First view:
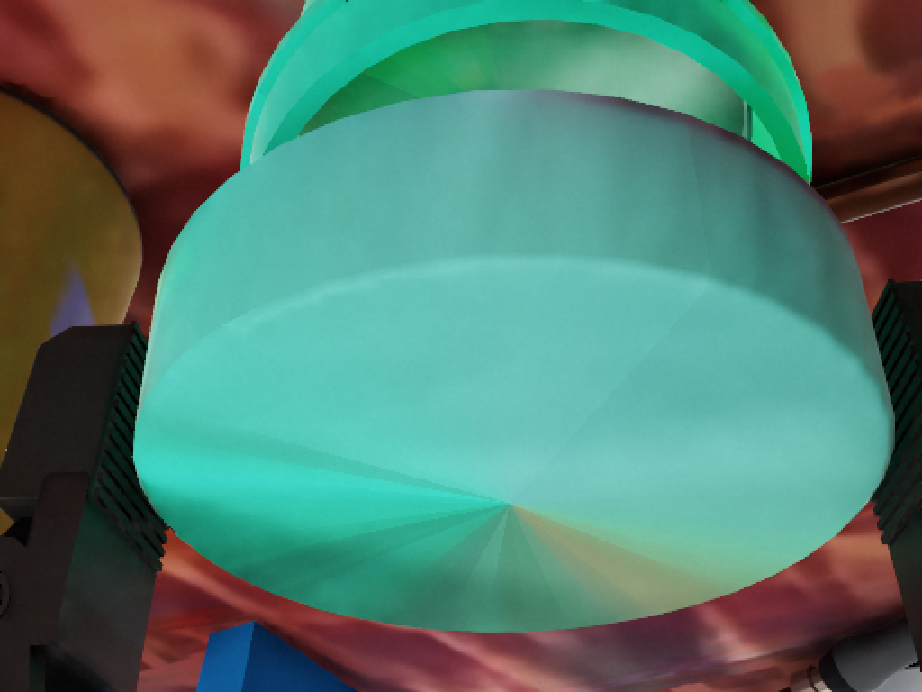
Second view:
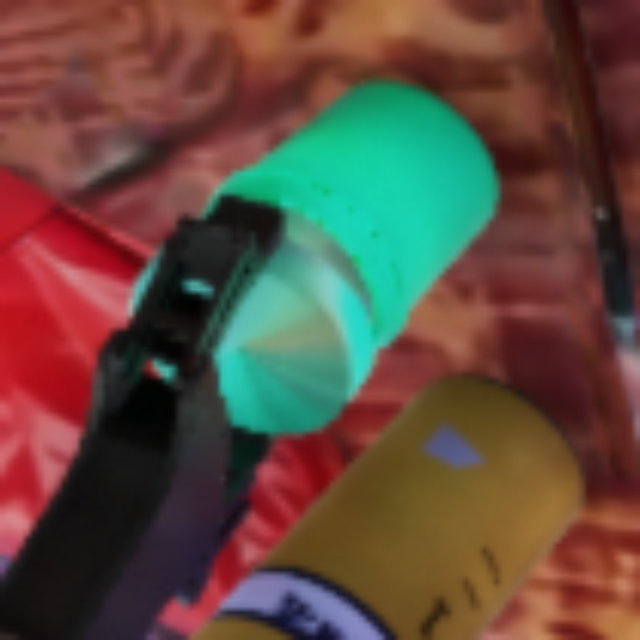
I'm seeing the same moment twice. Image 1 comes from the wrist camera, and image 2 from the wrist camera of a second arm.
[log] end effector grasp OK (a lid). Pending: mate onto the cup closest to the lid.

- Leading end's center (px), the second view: (261, 314)
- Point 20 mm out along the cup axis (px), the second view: (248, 318)
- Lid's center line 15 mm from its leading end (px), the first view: (509, 499)
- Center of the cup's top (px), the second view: (287, 280)
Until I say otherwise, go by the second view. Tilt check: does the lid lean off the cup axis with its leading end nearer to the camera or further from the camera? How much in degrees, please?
Further, 4°
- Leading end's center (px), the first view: (505, 360)
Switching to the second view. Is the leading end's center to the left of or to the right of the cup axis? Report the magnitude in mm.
Right, 1.6 mm
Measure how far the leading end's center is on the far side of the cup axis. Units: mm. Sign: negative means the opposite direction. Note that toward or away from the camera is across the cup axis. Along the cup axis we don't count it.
2.1
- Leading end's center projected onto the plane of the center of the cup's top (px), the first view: (501, 266)
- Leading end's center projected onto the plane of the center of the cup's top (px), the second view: (288, 287)
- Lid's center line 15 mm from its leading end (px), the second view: (238, 347)
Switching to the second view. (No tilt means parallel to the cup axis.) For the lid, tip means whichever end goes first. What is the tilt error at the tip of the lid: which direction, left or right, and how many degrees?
Left, 8°
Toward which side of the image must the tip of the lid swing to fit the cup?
Right
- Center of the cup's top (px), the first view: (526, 262)
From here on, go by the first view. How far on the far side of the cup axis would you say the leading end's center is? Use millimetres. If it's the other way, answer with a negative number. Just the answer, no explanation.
0.4
